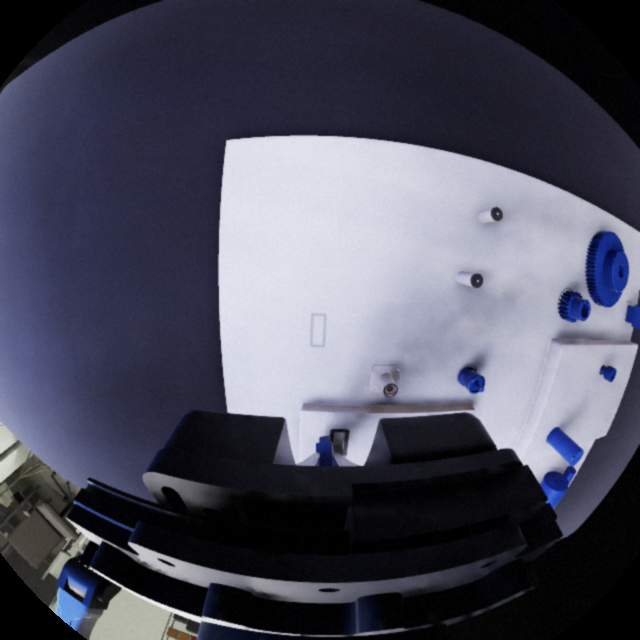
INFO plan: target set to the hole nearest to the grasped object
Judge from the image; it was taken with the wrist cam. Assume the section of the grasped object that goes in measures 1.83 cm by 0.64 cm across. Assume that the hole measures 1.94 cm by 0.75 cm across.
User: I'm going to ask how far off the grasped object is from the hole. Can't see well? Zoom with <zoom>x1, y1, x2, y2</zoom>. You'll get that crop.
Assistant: <zoom>270, 390, 370, 490</zoom>
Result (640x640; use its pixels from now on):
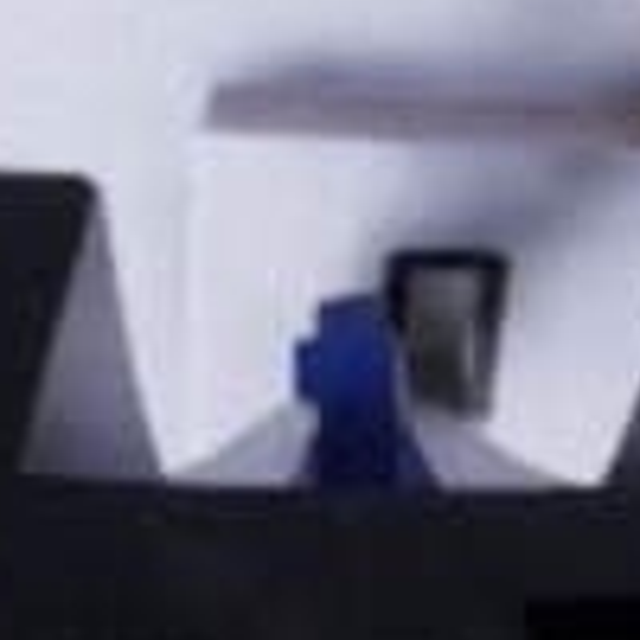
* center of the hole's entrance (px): [439, 345]
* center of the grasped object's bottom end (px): [363, 372]
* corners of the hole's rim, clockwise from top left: [409, 269], [485, 272], [467, 415], [395, 413]
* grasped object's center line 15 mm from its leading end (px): [361, 457]
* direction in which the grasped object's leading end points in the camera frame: [0.04, -0.10, 0.99]
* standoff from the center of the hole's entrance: 5 mm
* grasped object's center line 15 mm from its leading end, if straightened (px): [361, 473]
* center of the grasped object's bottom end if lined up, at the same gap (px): [440, 374]
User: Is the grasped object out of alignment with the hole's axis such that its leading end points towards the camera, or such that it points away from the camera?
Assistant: away
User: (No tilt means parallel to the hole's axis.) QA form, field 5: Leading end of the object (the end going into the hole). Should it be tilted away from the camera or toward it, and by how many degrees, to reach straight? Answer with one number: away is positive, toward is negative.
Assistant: -8°
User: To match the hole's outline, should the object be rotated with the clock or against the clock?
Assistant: with
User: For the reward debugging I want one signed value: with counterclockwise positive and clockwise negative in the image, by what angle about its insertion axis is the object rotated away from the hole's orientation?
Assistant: 12°
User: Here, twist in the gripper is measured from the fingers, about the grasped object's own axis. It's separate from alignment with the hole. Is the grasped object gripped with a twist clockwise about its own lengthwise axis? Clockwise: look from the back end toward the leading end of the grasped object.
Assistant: no
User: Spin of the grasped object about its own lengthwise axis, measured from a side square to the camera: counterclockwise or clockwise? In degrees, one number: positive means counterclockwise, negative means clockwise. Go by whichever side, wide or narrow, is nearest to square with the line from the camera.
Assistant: 10
